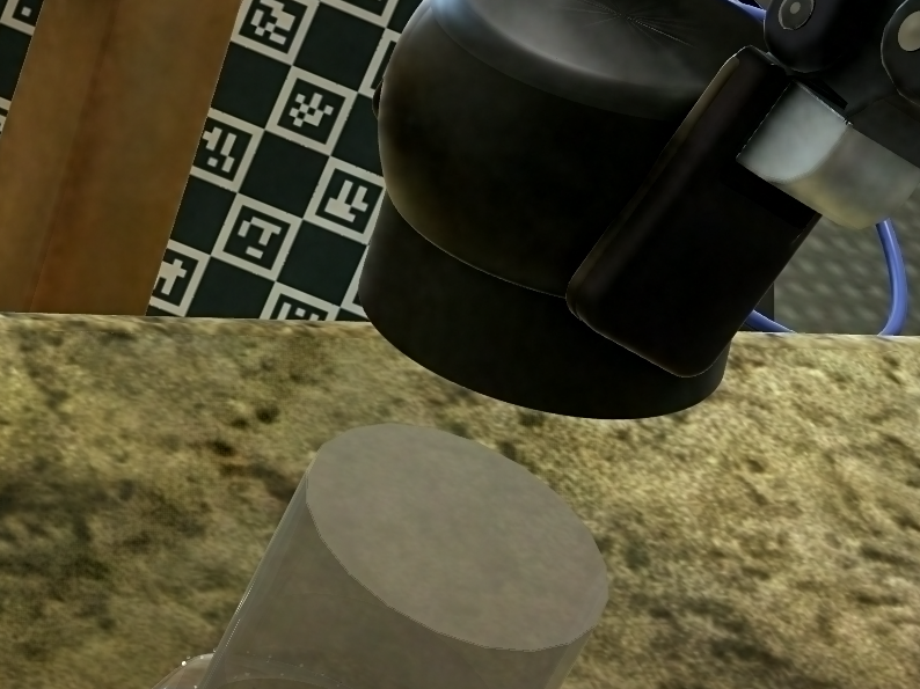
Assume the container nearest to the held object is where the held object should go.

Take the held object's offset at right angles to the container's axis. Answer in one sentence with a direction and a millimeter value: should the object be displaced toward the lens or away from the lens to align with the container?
It should be displaced 15.0 mm toward the lens.

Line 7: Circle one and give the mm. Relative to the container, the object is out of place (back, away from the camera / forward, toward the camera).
Back, away from the camera, 15.0 mm

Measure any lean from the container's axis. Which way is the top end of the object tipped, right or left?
It's tipped left.

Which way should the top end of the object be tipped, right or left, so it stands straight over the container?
It should be tipped right.

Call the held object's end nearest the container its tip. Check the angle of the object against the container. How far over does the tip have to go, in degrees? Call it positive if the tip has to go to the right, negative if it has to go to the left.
-12°

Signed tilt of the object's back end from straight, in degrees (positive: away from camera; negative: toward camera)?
+6°

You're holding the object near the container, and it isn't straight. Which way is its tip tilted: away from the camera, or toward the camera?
toward
